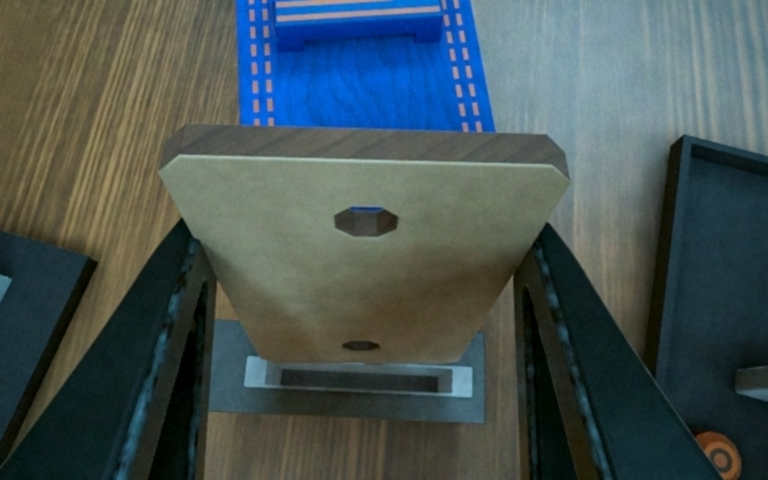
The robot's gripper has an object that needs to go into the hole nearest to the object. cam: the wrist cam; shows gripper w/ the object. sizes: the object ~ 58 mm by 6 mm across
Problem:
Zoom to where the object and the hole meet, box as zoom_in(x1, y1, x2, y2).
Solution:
zoom_in(190, 60, 610, 480)
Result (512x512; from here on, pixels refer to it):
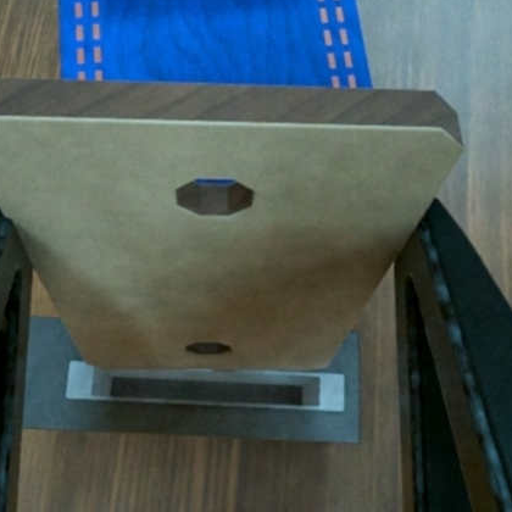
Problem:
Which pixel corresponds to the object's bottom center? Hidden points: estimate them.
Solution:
(207, 358)
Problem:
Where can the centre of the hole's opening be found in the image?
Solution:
(206, 386)
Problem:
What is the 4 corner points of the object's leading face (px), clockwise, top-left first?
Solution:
(100, 345), (313, 347), (315, 371), (98, 369)
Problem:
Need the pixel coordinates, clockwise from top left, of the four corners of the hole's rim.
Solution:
(94, 365), (320, 376), (319, 406), (90, 395)
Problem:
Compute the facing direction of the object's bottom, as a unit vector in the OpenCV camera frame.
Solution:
[-0.05, 0.46, 0.88]
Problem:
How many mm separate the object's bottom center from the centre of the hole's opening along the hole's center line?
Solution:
Can't tell exactly from nearly end-on: about 0 to 18 mm. A side view would help.
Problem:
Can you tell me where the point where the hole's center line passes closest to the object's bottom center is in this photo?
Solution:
(206, 382)
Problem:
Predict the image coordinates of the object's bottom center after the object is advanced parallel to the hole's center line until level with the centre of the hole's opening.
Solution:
(207, 363)
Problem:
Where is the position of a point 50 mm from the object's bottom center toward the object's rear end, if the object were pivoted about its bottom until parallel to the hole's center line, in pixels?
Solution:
(207, 326)
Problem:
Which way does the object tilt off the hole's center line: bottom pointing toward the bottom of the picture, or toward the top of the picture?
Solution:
down
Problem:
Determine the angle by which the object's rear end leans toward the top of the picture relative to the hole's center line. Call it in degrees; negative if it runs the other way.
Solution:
10
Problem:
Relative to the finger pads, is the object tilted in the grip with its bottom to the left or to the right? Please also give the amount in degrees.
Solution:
0°
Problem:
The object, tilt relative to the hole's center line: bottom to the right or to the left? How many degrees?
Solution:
0°
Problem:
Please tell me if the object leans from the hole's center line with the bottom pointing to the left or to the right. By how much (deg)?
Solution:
0°
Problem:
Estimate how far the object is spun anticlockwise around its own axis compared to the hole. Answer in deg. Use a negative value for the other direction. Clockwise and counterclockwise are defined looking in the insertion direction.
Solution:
2
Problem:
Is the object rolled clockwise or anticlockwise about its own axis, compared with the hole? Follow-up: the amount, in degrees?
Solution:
anticlockwise, 2°
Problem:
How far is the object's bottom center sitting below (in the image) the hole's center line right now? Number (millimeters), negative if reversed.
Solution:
-5.8
